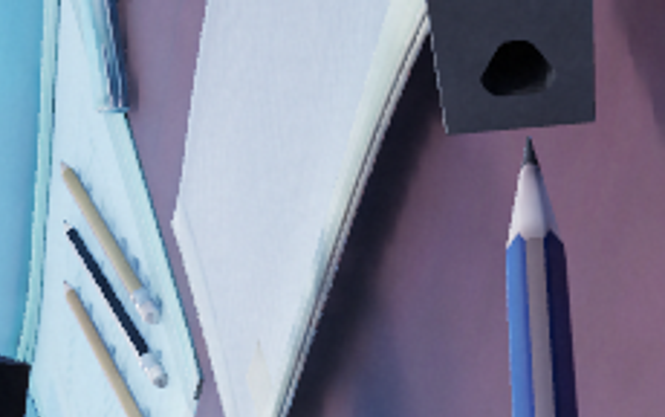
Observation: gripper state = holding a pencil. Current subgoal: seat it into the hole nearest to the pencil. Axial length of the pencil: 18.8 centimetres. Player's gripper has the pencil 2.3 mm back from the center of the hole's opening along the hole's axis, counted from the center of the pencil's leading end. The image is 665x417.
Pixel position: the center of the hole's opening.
(517, 71)

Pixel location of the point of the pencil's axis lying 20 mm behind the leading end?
(535, 255)

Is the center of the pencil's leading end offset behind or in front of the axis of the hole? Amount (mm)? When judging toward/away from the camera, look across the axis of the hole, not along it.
8.7 mm behind

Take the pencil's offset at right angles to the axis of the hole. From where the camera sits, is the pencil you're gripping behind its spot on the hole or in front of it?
Behind

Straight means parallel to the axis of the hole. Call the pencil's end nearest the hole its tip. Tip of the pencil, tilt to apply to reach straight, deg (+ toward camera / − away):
4.6°

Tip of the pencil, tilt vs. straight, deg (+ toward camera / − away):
-4.6°

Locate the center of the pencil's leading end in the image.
(528, 137)
